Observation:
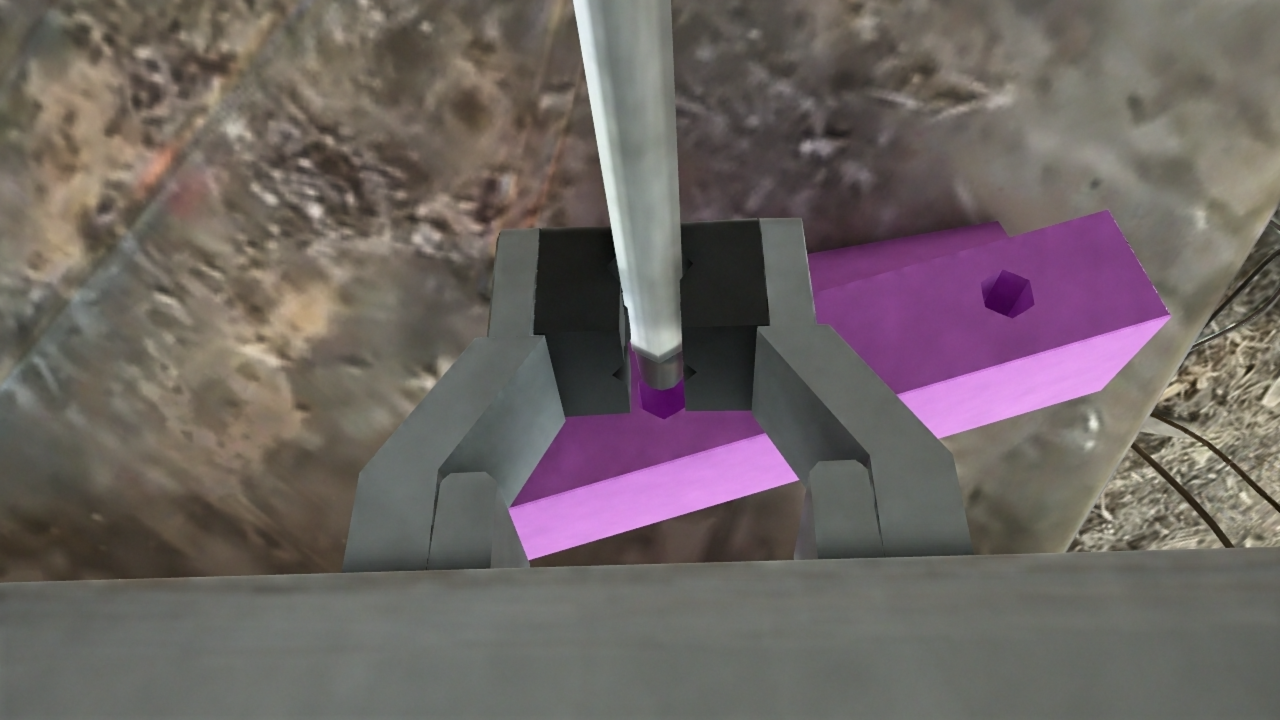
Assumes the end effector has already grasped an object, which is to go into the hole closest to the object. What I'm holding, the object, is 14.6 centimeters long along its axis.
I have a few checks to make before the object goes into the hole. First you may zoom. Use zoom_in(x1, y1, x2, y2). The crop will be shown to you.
zoom_in(520, 240, 900, 620)
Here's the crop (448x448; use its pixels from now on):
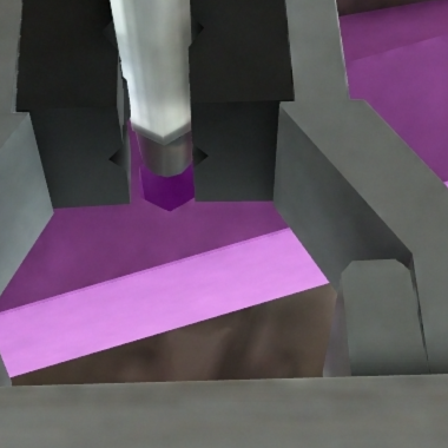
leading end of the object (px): (167, 155)
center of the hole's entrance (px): (168, 180)
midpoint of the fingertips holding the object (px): (156, 9)
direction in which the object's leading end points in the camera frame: [0.06, 0.39, 0.92]
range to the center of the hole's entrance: 17.2 cm
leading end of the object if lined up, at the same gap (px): (160, 101)
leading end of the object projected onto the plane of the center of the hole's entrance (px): (174, 227)

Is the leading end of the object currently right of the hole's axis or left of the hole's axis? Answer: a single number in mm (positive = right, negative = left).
+0.2

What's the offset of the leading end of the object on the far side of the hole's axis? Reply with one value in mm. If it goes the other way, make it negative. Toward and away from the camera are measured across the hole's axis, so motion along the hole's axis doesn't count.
-7.6

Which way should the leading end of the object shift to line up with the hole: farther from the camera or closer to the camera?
farther

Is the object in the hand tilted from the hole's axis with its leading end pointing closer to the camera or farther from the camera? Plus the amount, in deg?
1° farther
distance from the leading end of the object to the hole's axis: 7.6 mm
